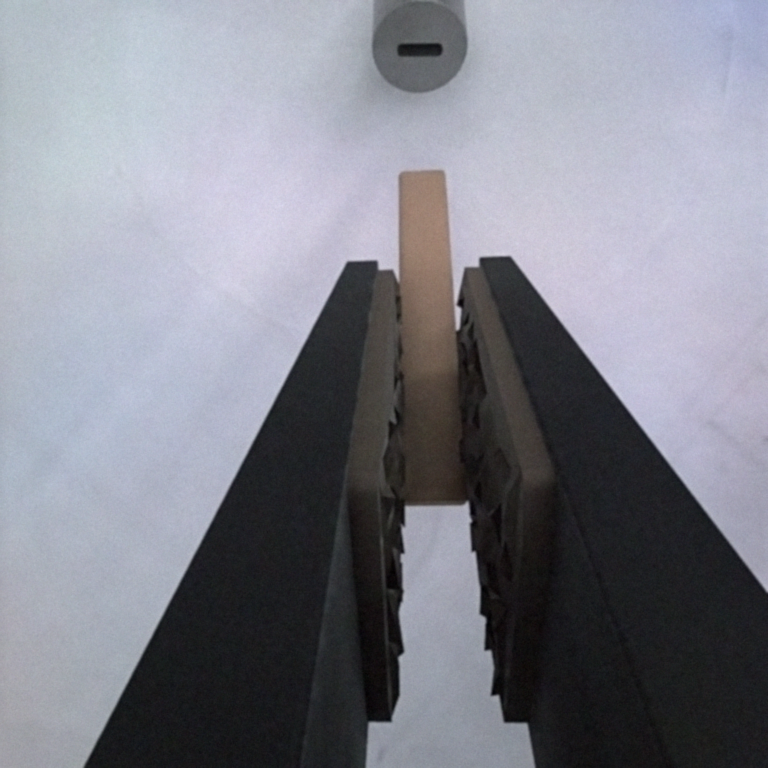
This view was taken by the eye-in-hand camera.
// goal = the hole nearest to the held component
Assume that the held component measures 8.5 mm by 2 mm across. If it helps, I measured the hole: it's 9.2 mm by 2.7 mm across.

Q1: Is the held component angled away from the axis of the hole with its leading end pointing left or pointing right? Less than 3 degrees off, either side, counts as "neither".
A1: neither
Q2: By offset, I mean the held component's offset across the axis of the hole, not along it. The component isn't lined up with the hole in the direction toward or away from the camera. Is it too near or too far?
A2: Too far
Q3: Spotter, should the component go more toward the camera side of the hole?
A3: Yes
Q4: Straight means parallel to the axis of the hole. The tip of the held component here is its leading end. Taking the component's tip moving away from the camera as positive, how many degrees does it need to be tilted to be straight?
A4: -3°
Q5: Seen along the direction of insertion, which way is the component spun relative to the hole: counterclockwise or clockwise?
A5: It's spun counterclockwise.
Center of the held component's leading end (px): x=421, y=173
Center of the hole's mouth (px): x=419, y=50
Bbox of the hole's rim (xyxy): [396, 43, 442, 56]
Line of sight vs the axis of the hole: 31 degrees
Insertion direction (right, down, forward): [0.01, -0.87, 0.49]
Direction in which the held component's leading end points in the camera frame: [0.01, -0.84, 0.54]
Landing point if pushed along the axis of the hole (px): x=419, y=73
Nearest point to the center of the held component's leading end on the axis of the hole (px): x=422, y=150
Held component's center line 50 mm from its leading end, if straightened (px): x=428, y=421
